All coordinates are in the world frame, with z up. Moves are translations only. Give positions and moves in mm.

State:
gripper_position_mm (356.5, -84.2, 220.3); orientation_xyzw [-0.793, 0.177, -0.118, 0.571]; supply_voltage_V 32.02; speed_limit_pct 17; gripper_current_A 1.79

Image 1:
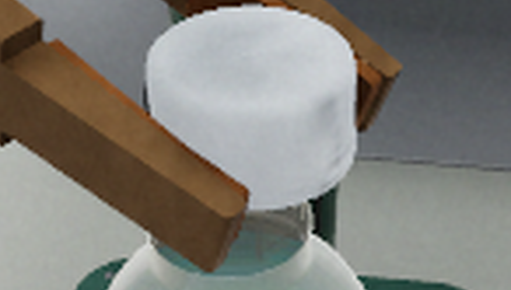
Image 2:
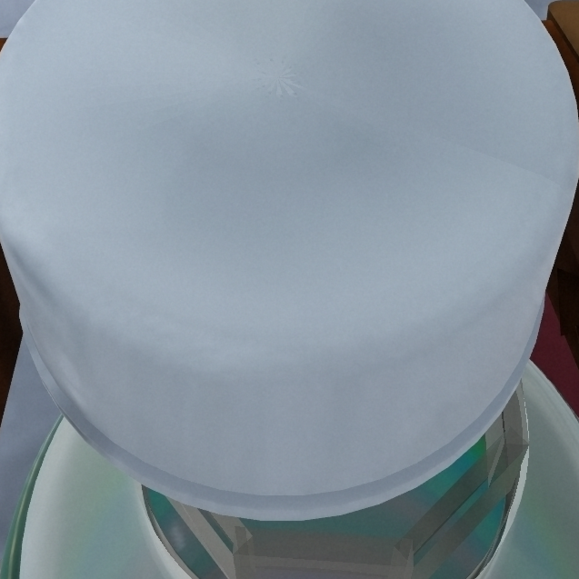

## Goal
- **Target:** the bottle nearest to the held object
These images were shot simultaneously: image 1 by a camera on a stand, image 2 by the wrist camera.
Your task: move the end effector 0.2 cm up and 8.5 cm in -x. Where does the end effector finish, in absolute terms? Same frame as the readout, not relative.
(271.5, -84.2, 222.3)
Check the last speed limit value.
17%
